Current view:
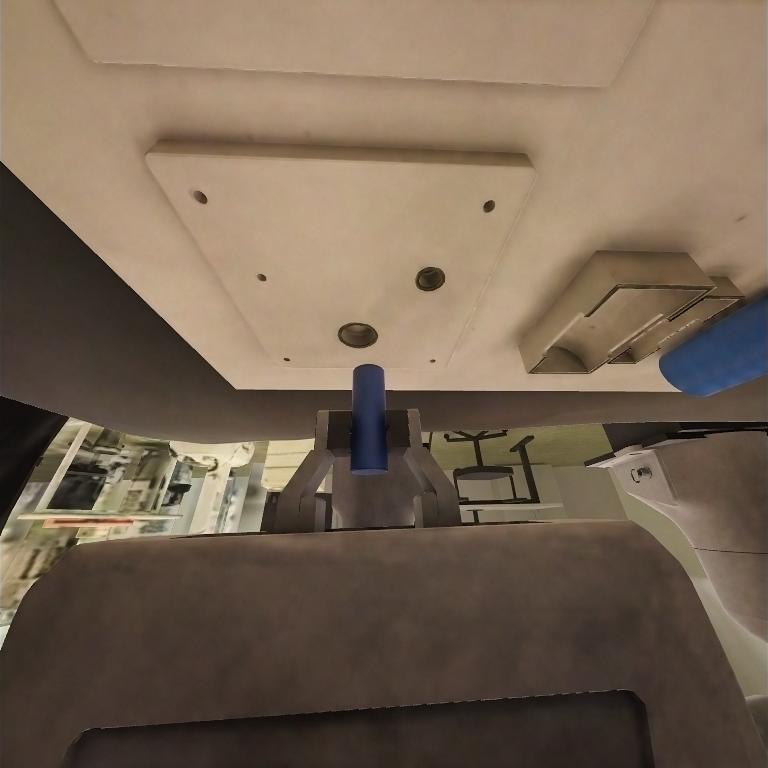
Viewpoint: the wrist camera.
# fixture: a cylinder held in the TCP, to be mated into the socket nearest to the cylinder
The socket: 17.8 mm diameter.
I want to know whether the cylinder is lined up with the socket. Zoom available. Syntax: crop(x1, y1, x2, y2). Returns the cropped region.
crop(280, 320, 490, 530)
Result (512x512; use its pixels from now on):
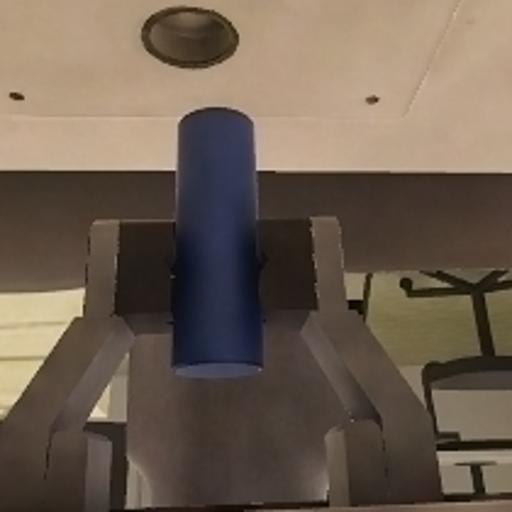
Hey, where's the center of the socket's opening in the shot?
x=190, y=40
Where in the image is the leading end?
x=216, y=126
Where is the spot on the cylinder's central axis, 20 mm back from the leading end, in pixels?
x=216, y=215
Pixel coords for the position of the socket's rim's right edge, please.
x=231, y=41
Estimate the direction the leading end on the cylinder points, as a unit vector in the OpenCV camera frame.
[-0.04, -0.88, 0.47]
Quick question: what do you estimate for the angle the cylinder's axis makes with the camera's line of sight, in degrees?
59
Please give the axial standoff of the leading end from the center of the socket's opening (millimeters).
21
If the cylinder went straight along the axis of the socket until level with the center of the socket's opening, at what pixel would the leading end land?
x=217, y=45
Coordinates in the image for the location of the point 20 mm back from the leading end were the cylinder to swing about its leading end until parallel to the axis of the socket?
x=214, y=214
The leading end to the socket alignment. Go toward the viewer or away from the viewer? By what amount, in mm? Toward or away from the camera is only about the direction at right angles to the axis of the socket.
1 mm toward
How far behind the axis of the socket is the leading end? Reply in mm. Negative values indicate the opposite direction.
1
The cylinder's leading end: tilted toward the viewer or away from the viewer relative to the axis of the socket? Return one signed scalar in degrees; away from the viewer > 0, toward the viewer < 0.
0
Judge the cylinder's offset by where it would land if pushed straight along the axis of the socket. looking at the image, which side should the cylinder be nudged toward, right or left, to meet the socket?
left
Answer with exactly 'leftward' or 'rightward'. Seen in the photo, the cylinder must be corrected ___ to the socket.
leftward
